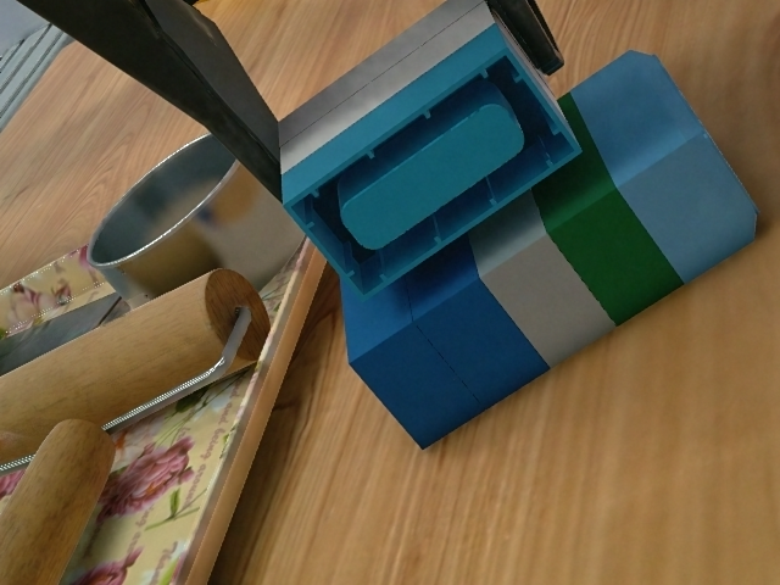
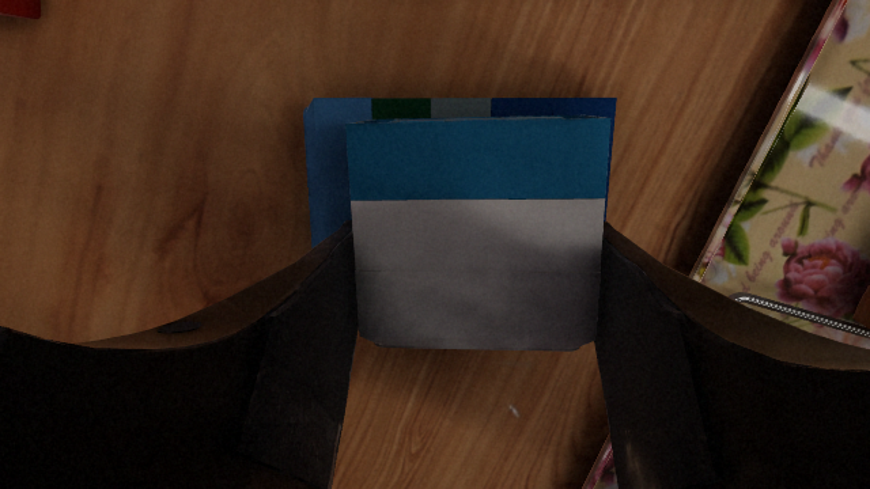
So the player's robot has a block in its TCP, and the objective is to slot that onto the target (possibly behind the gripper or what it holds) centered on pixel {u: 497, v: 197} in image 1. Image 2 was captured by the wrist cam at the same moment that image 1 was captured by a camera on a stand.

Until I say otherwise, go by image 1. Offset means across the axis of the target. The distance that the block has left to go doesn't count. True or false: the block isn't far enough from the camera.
False
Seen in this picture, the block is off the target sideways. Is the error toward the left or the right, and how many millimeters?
Toward the left, 5.7 mm
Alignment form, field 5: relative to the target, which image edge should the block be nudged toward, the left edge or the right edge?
Right edge
